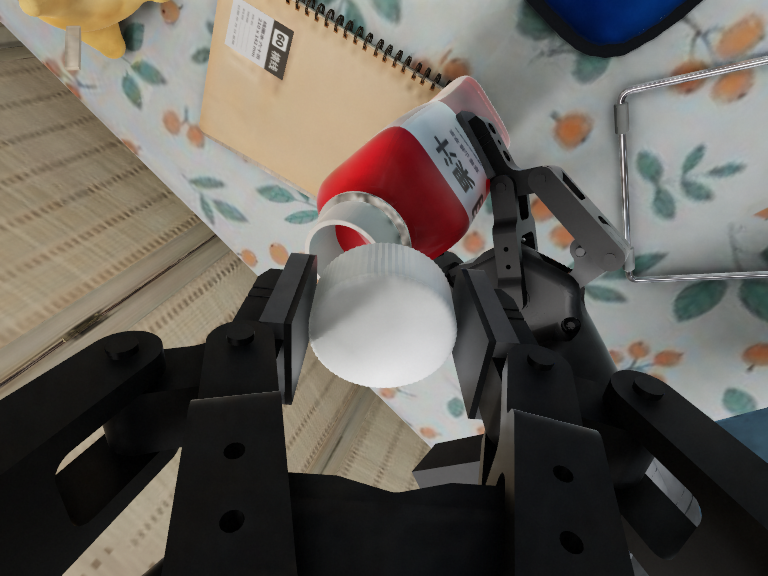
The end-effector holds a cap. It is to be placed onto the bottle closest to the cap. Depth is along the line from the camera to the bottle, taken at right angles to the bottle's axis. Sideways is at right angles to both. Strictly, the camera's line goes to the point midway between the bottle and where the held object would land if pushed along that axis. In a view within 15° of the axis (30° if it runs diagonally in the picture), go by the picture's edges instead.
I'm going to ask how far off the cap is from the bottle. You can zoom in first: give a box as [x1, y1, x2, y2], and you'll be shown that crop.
[320, 140, 660, 480]
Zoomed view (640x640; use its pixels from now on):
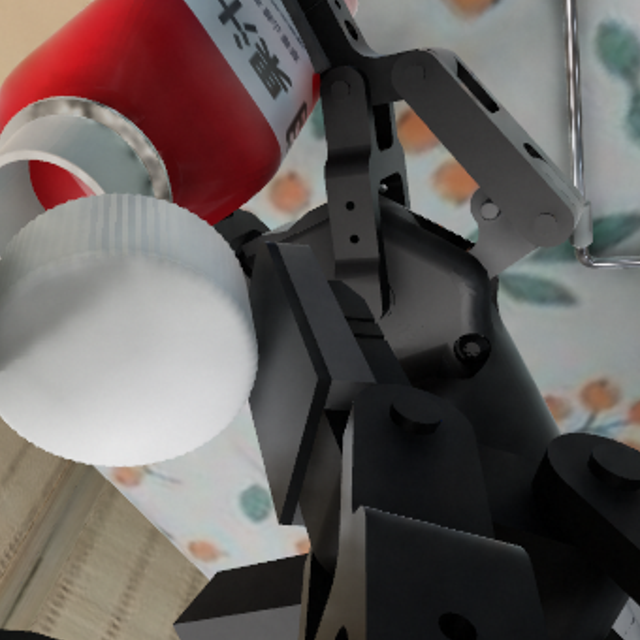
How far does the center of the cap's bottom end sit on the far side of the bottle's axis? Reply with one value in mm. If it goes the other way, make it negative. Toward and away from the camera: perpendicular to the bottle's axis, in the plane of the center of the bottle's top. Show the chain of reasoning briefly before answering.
Leading end at [118, 304], bottle at [44, 228]
Gap along the axis ≈ 24.1 mm
Pushed straight on, it lands at [166, 230]
Its miss has a component of 73.0 px toward the camera
Scale that way ≈ 4.15 px/mm
Offset = 73.0 / 4.15 = 17.6 mm
=> -17.6
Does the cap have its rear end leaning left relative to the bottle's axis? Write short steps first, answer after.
Leading end at [118, 304]
10 mm back along its center line: [117, 344]
If it were straight, that would be at [94, 342]
The difference has a component of 19.3 px right
At about 6.65 px/mm, that's 19.3 / 6.65 = 2.9 mm
Its rear end leans asin(2.9 / 10) = 17° that way, so its leading end points left
=> No
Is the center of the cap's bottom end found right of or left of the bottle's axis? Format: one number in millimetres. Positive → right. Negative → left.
18.5
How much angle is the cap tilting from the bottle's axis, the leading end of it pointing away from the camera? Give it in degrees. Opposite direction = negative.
12
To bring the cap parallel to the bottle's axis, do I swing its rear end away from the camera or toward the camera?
Away
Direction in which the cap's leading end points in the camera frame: [0.01, -0.57, 0.82]
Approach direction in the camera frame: [0.36, -0.54, 0.76]
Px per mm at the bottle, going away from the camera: 3.9
